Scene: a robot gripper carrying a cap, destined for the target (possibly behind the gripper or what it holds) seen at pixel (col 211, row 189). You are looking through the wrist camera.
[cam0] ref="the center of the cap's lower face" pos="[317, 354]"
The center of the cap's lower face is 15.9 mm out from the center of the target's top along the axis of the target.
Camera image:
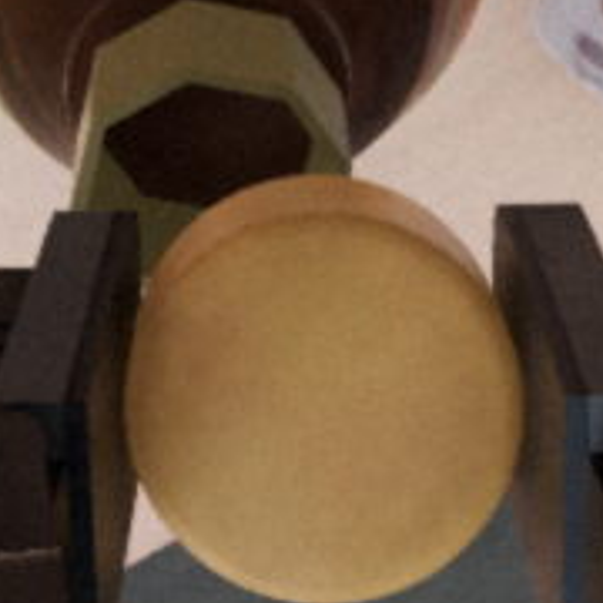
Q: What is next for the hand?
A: Tilt the cap's back end 23° away from the camera, pivoting on its leading end. Shift the cap 8.3 mm left and 6.4 mm toward the camera. Then slide it straight on.
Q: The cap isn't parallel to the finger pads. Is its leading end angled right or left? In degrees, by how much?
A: 0°
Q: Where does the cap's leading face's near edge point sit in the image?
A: [308, 171]
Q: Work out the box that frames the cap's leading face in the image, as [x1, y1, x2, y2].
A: [133, 170, 502, 535]
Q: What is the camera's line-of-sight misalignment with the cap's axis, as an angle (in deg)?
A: 16
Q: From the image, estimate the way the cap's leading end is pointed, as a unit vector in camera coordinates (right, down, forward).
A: [0.02, -0.06, 1.00]
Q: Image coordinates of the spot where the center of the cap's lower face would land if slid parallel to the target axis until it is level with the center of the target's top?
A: [306, 243]
